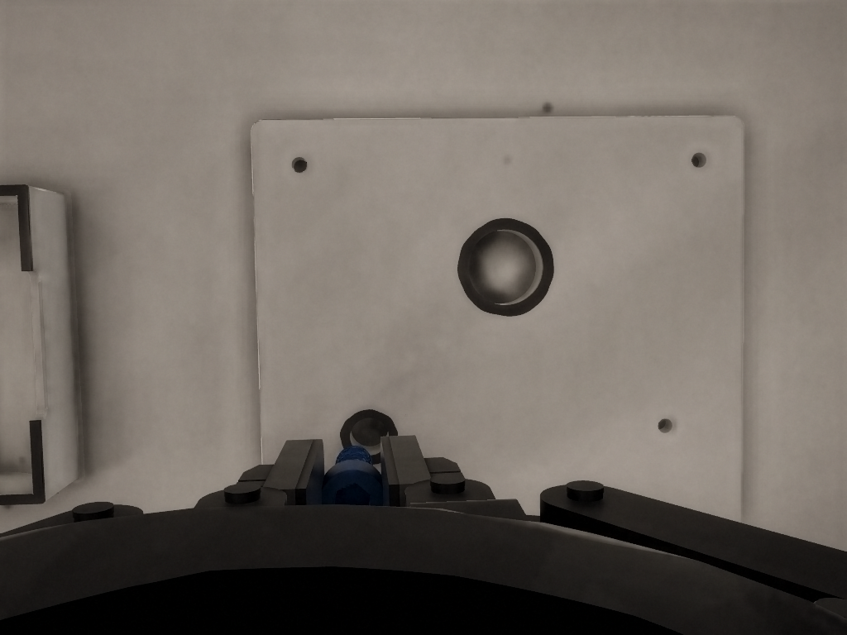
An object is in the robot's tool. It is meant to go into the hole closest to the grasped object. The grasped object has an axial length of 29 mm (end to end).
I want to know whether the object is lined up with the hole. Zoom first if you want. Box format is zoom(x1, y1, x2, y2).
zoom(280, 380, 420, 520)
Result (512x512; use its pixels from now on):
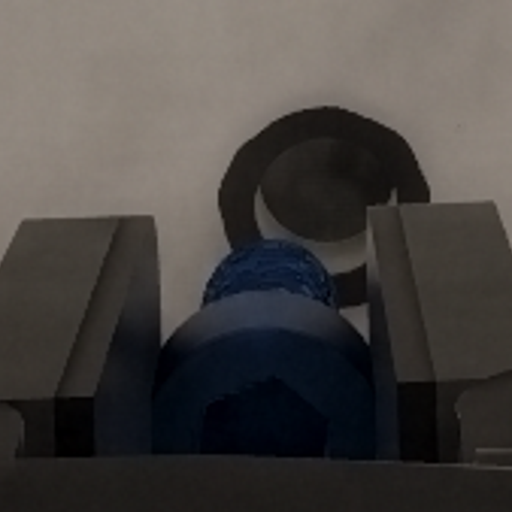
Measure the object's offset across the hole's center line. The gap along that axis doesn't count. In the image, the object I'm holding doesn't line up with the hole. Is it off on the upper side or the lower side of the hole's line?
lower
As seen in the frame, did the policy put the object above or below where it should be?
Below
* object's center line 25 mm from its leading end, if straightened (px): x=259, y=425
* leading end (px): x=270, y=305
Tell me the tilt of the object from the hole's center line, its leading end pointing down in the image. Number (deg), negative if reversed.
-1
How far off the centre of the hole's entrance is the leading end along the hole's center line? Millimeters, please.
Can't tell exactly from nearly end-on: roughly 0 to 14 mm. A look from the side would settle it.
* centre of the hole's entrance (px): x=325, y=208
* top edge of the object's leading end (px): x=270, y=237
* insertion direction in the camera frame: [-0.06, -0.06, 1.00]
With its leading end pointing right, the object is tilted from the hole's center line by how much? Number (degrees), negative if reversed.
-1
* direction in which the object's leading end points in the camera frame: [-0.08, -0.07, 0.99]
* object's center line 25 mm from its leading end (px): x=266, y=429
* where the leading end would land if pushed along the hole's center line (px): x=272, y=285
